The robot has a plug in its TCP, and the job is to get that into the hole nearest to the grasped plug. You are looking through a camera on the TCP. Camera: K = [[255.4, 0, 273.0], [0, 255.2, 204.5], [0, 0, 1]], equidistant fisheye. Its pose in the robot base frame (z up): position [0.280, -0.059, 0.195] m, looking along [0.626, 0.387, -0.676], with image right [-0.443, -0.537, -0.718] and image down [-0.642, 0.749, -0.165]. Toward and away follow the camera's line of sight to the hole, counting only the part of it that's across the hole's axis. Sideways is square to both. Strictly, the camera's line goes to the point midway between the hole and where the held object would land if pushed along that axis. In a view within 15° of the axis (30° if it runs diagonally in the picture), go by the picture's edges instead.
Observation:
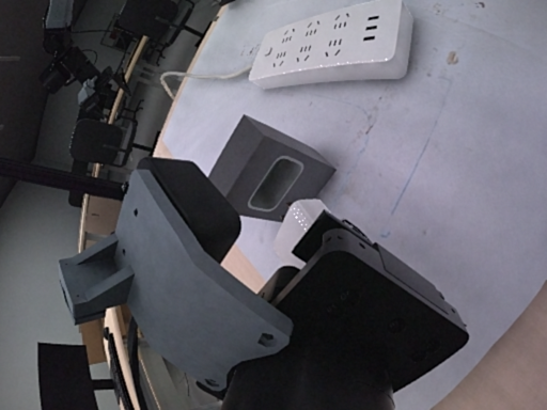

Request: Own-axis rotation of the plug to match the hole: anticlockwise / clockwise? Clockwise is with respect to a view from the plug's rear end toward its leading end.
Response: clockwise
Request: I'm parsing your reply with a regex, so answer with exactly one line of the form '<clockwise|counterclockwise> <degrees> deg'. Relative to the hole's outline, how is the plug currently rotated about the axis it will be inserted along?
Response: counterclockwise 16 deg
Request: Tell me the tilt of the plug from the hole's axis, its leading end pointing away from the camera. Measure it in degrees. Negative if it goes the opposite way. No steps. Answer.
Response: +1
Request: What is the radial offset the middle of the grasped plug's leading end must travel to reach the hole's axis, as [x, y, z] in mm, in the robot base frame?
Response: [0.0, -4.0, -2.7]
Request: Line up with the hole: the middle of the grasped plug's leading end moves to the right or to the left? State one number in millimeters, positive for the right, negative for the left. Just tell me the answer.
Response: +4.7
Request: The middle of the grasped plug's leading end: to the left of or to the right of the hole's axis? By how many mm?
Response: left, 4.7 mm
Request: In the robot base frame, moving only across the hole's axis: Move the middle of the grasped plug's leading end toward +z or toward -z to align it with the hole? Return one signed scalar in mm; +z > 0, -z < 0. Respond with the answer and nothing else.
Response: -2.7
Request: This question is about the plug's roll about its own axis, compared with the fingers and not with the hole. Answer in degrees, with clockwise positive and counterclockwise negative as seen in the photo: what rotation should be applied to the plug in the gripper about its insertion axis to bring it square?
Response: +16°
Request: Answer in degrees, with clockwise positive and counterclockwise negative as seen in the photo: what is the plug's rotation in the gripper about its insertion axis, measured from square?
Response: -16°
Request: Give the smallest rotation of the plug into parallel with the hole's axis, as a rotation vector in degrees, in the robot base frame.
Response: [0, -1, 1]
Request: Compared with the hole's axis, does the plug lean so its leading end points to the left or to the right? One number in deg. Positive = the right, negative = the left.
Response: +1
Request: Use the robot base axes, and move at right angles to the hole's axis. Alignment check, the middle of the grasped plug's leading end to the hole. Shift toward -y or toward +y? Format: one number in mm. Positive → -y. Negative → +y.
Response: +4.0
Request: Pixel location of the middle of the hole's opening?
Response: (275, 185)
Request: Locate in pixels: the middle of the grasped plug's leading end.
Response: (285, 209)
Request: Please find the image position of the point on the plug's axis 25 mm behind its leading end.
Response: (301, 232)
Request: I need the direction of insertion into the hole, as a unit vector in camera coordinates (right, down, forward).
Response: [-0.44, -0.64, 0.63]
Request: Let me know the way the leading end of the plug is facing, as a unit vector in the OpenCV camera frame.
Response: [-0.42, -0.64, 0.64]
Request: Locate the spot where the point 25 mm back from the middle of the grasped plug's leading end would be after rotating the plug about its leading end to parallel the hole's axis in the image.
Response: (302, 232)
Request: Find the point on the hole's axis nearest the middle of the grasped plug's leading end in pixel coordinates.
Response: (291, 205)
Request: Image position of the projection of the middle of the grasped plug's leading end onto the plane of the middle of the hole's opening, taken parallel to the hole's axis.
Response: (270, 188)
